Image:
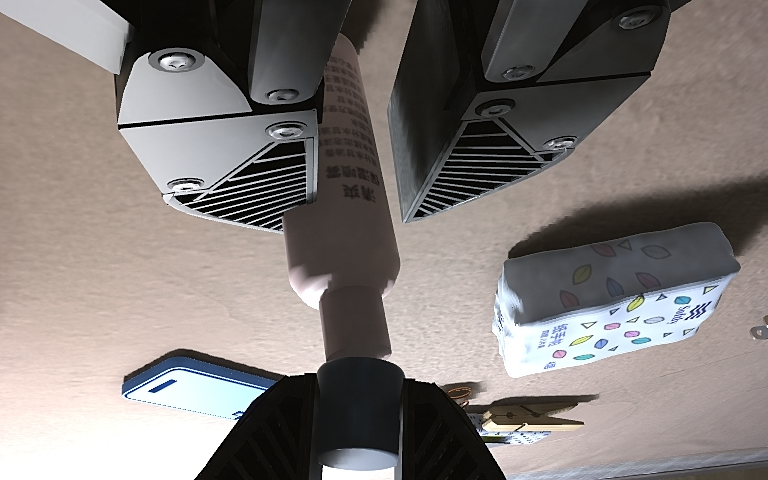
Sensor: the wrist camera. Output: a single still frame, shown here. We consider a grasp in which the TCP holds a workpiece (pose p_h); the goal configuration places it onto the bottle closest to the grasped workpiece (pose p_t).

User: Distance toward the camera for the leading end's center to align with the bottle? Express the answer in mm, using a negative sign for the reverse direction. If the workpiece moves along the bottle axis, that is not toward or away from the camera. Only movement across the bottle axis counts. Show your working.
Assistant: Leading end at x=361, y=371, bottle at x=359, y=357
Gap along the axis ≈ 2.8 mm
Pushed straight on, it lands at x=358, y=356
Its miss has a component of 1.2 px toward the camera
Scale that way ≈ 2.22 px/mm
Offset = 1.2 / 2.22 = 0.5 mm
Answer: -0.5
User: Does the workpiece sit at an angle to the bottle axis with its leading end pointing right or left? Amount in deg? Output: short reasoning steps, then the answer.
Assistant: Leading end at x=361, y=371
10 mm back along its center line: x=358, y=429
If it were straight, that would be at x=370, y=428
The difference has a component of 12.2 px left
At about 6.14 px/mm, that's 12.2 / 6.14 = 2.0 mm
Its tail end leans asin(2.0 / 10) = 12° that way, so its leading end points right
Answer: Right, 12°
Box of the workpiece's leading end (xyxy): [316, 354, 405, 387]
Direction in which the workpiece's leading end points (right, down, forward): [0.03, -0.85, 0.53]
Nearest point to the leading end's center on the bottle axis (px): x=361, y=372
